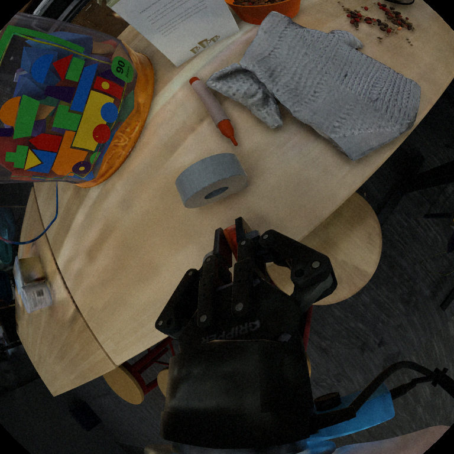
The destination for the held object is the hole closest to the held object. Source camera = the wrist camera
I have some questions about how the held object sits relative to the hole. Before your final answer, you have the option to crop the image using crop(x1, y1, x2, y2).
crop(150, 160, 250, 260)
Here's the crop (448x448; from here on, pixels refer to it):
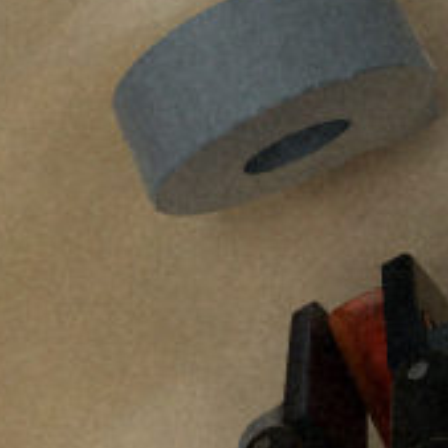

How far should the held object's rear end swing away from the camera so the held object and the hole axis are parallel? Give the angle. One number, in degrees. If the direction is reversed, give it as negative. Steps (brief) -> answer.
If it were straight, the held object would be seen about 86° from end-on
It's seen about 80° from end-on
Its rear end leans 86 - 80 = 6° towards the camera, so its leading end points away from the camera
So: 6

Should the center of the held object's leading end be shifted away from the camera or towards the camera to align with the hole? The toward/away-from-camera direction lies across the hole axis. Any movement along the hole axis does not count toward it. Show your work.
Leading end at (368, 299), hole at (298, 146)
Gap along the axis ≈ 33.5 mm
Pushed straight in, it lands at (304, 161)
Its miss has a component of 16.3 px away from the camera
Scale that way ≈ 1.16 px/mm
Offset = 16.3 / 1.16 = 14.1 mm
So: Towards

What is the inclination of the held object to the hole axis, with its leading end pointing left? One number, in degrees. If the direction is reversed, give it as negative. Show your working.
Leading end at (368, 299)
10 mm back along its center line: (387, 341)
If it were straight, that would be at (387, 341)
The difference has a component of 0.7 px left
At about 4.67 px/mm, that's 0.7 / 4.67 = 0.1 mm
Its rear end leans asin(0.1 / 10) = 1° that way, so its leading end points right
So: -1

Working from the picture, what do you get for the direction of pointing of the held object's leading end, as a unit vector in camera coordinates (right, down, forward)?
[-0.40, -0.90, 0.18]

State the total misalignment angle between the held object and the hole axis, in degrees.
6°
